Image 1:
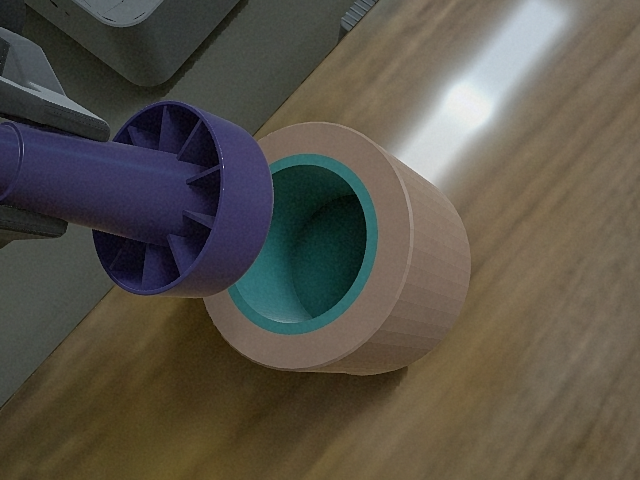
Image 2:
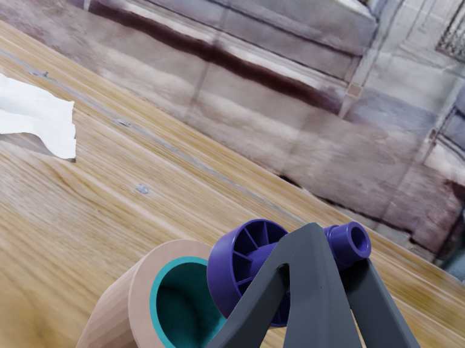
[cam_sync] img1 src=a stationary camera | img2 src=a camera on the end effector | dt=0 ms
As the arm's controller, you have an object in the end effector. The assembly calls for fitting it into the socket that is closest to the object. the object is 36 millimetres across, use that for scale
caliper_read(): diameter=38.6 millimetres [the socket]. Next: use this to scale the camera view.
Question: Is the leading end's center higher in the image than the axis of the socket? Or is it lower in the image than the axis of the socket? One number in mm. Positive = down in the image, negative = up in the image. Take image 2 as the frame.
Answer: -1
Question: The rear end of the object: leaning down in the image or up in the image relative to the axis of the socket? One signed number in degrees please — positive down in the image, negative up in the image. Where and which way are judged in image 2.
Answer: 7
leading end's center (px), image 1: (212, 210)
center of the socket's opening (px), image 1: (294, 242)
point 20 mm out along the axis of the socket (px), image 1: (245, 225)
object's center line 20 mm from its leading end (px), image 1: (131, 191)
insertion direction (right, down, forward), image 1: [0.49, 0.18, 0.85]
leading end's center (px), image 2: (243, 280)
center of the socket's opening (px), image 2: (199, 307)
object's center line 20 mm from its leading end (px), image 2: (282, 266)
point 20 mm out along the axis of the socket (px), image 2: (226, 291)
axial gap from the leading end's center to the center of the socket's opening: 32 mm
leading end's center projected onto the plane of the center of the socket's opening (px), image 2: (197, 306)
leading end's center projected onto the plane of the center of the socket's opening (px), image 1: (294, 239)
